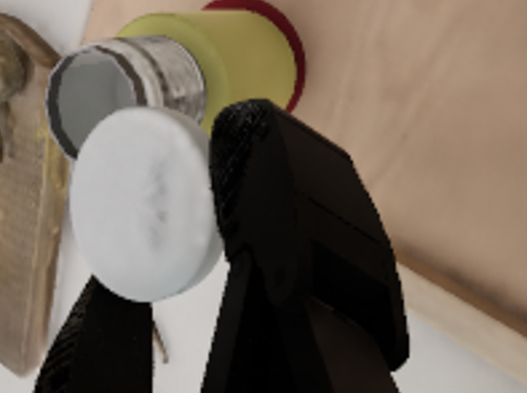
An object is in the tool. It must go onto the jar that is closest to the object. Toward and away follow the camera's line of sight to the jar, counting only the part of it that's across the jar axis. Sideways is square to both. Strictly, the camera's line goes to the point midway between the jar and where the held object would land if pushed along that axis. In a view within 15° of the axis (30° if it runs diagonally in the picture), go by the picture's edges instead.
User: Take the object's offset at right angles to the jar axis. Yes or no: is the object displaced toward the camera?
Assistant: Yes

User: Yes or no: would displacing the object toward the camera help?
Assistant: No

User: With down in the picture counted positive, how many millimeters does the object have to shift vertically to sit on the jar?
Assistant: -38.7 mm

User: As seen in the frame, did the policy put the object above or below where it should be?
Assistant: Below

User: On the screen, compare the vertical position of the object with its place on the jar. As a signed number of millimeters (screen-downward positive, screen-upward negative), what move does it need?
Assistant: -38.7 mm

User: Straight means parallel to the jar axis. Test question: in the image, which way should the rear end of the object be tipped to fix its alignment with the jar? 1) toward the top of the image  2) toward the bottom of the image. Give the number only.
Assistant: 2

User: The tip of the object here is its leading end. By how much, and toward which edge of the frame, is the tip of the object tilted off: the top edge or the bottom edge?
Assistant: 13° toward the bottom edge
